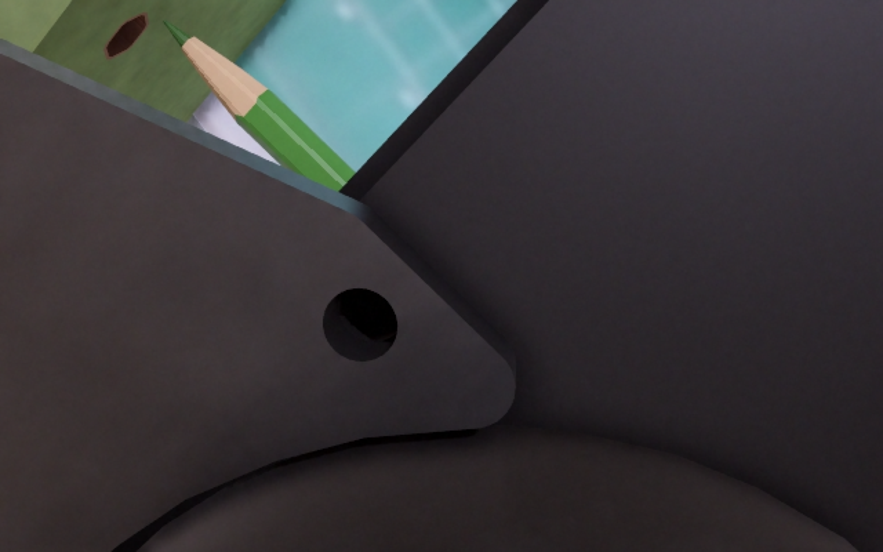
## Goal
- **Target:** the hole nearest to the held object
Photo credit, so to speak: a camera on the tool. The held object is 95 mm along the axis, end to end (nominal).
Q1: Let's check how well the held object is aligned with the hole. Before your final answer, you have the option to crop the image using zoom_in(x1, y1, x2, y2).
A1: zoom_in(50, 0, 350, 300)
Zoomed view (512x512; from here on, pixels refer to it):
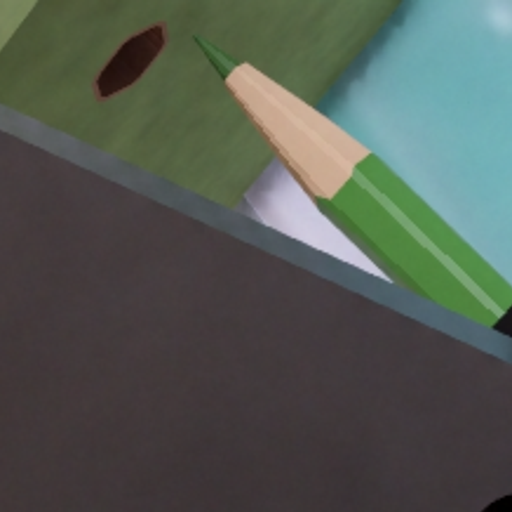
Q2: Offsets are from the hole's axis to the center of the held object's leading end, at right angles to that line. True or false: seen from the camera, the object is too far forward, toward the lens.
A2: True
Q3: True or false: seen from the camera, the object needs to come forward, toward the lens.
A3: False
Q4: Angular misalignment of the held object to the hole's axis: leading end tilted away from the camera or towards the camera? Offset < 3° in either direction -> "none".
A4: none
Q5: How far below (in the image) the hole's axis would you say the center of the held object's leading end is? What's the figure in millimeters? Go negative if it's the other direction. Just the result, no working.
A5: -6.1
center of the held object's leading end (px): (195, 35)
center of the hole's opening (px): (131, 61)
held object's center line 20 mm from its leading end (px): (348, 183)
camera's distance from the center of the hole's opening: 15.3 cm
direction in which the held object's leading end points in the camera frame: [-0.72, -0.69, -0.08]
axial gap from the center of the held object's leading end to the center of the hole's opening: 3.3 mm
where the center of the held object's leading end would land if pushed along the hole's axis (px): (169, 10)
